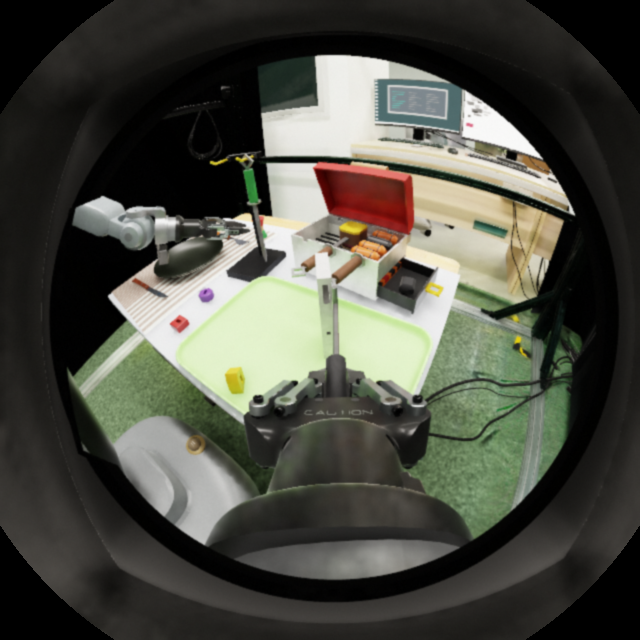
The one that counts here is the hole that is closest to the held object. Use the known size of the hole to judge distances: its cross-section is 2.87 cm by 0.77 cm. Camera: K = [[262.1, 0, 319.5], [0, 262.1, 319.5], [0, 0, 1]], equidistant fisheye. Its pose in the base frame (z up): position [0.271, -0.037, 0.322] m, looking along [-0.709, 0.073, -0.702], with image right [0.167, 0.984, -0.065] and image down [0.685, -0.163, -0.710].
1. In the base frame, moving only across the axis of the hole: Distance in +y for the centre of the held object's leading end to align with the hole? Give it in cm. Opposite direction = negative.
-1.01
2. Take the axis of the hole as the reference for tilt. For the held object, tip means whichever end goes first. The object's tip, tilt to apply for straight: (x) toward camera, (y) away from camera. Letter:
x
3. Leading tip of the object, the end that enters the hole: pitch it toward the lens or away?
Toward the lens
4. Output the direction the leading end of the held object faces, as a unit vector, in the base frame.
[-0.98, 0.20, -0.08]
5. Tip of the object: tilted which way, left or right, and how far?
4.6° to the right
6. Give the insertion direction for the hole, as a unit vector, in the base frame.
[-0.99, 0.12, 0.00]
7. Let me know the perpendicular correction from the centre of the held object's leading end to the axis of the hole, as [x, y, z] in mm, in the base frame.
[-1.2, -10.1, -0.3]
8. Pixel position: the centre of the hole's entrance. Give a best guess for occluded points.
x=326, y=294
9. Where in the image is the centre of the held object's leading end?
x=335, y=295
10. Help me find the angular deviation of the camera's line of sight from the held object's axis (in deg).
34.6
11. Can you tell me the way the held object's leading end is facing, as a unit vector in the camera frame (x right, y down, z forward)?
[0.04, -0.64, 0.77]
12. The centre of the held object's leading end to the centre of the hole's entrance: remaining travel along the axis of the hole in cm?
0.31 cm
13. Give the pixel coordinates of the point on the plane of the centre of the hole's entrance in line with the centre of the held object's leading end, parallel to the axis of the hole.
x=334, y=293
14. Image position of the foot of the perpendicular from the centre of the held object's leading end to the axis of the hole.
x=326, y=296
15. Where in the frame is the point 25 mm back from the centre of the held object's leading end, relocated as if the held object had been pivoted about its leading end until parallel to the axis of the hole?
x=337, y=309
